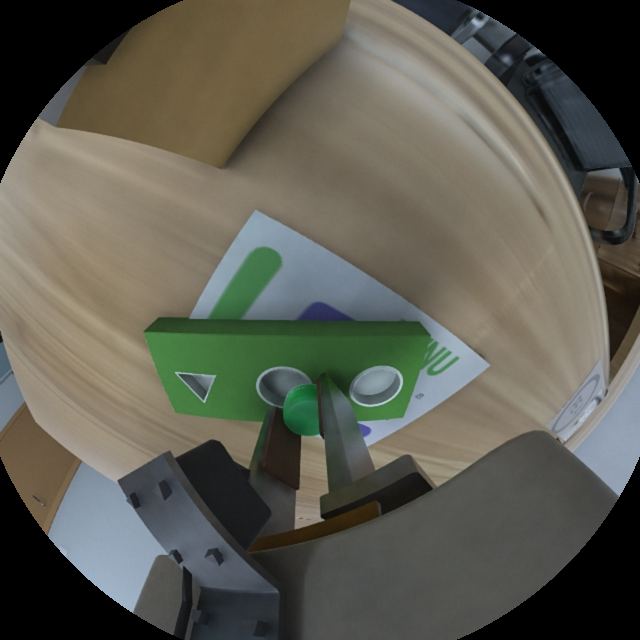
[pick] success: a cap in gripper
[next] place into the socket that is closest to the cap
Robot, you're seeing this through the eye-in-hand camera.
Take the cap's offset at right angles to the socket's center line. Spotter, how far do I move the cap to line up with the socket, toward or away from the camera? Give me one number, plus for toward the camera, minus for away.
+8.0 mm
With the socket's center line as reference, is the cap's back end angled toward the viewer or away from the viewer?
toward
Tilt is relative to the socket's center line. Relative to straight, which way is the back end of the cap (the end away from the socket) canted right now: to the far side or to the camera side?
Camera side
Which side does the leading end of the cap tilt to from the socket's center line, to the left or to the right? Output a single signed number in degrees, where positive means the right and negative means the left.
0
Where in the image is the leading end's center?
(308, 403)
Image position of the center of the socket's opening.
(284, 389)
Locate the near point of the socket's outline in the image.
(284, 369)
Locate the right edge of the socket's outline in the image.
(310, 390)
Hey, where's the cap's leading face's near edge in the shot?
(310, 383)
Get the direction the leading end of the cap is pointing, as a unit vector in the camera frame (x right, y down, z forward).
[-0.06, -0.28, 0.96]
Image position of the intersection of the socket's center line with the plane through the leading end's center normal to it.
(284, 393)
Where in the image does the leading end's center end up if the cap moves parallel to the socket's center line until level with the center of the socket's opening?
(308, 399)
